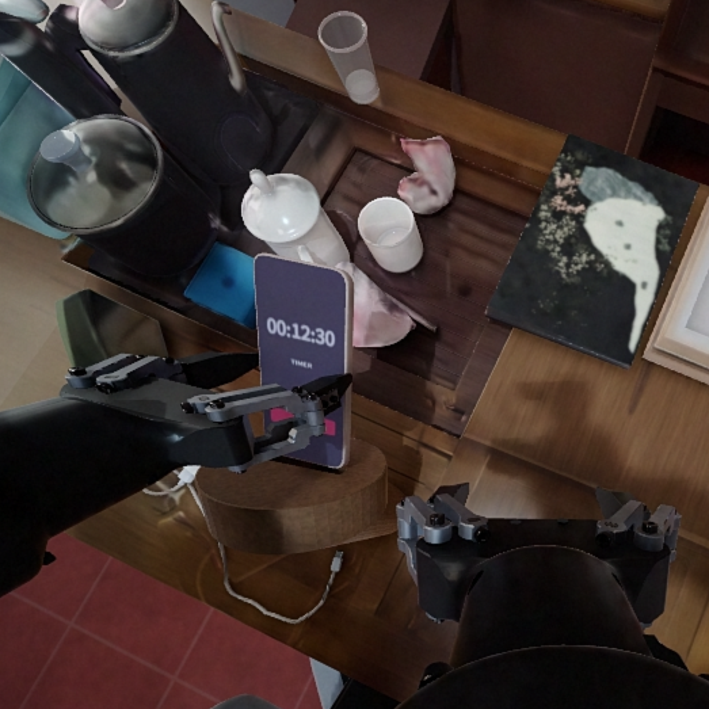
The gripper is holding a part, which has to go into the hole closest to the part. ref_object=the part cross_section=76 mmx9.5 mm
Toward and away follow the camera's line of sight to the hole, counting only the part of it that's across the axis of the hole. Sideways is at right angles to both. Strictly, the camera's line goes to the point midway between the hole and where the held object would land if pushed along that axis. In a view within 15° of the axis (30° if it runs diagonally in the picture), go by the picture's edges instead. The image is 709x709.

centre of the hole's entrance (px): (302, 463)
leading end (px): (307, 460)
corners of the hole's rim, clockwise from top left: (256, 457), (267, 452), (348, 469), (340, 475)
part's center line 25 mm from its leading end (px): (307, 434)
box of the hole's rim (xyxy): [256, 452, 348, 475]
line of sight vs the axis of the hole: 63°
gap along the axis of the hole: 3.8 mm
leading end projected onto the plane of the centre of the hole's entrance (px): (308, 464)

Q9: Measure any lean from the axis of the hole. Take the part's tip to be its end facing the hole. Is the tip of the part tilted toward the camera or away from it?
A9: toward

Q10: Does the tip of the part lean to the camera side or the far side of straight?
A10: It leans to the camera side, by 3°.

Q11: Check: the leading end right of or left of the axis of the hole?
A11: right

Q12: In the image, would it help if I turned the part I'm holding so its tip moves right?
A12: Yes

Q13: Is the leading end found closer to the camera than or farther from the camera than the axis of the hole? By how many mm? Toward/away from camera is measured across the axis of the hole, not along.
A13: Can't tell exactly from this view: probably between 5.0 mm closer and 7.0 mm farther. A closer look or another angle would help.
